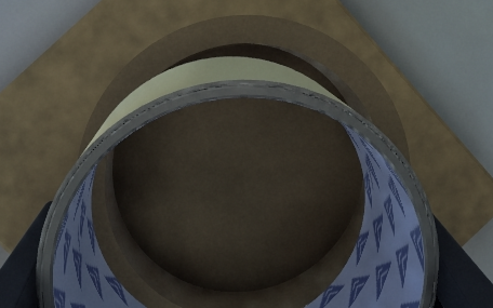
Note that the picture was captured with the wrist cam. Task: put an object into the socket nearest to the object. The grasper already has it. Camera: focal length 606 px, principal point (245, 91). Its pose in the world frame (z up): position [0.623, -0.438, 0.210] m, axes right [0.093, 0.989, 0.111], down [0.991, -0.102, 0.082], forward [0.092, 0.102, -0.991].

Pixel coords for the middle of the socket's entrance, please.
(248, 184)
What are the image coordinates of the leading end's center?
(230, 204)
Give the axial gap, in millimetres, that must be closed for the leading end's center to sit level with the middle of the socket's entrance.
Unclear when looking along the axis: probably 6 to 26 mm. A side view would help.
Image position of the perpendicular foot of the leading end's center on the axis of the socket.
(255, 199)
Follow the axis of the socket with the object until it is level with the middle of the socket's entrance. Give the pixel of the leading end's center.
(225, 189)
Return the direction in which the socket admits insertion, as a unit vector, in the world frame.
[0.00, 0.00, -1.00]
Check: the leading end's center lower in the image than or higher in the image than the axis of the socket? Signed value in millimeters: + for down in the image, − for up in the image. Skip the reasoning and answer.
1.3
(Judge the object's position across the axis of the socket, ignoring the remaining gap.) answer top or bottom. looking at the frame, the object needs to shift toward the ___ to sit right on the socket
top
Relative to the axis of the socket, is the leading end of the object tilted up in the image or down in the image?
up
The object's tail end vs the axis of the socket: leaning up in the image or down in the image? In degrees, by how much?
down, 4.6 degrees
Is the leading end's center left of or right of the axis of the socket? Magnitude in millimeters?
left, 7.0 mm
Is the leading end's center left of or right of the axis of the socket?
left
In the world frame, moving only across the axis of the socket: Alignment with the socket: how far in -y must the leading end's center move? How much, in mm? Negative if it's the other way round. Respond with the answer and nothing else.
-7.1
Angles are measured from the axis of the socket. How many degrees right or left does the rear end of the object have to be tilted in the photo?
1.7° right.
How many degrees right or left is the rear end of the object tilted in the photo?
1.7° left.
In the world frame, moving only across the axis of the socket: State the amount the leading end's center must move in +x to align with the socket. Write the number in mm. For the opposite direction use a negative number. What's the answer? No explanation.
-0.6
